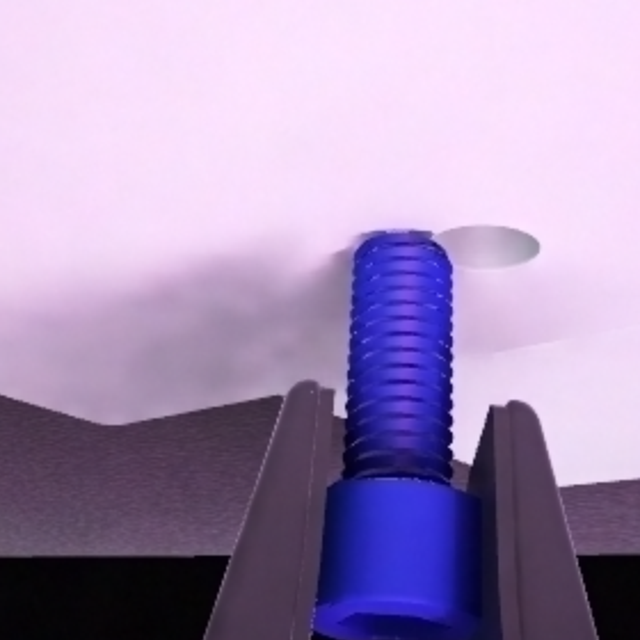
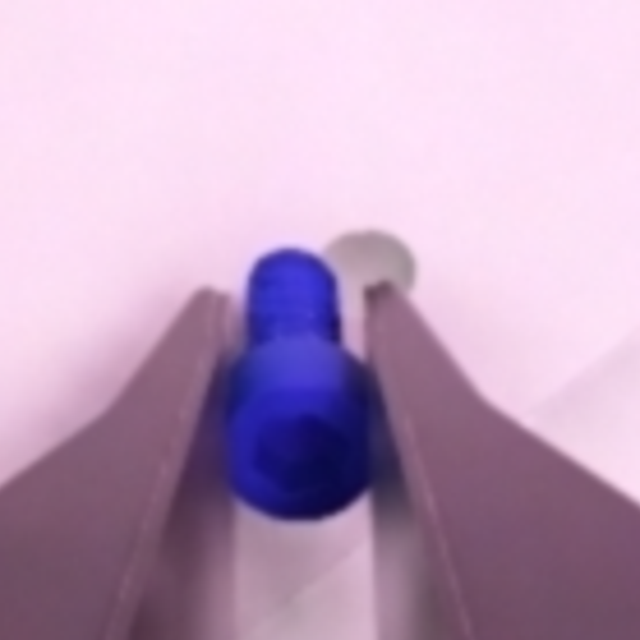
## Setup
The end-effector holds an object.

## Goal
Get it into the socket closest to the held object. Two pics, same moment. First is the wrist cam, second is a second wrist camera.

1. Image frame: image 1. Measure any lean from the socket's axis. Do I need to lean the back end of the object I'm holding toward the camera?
No.

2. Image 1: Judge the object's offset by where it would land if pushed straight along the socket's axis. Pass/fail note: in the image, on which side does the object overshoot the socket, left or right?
Left

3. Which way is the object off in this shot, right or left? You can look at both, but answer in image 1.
It's off to the left.

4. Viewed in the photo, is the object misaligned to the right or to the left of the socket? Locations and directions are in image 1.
Left
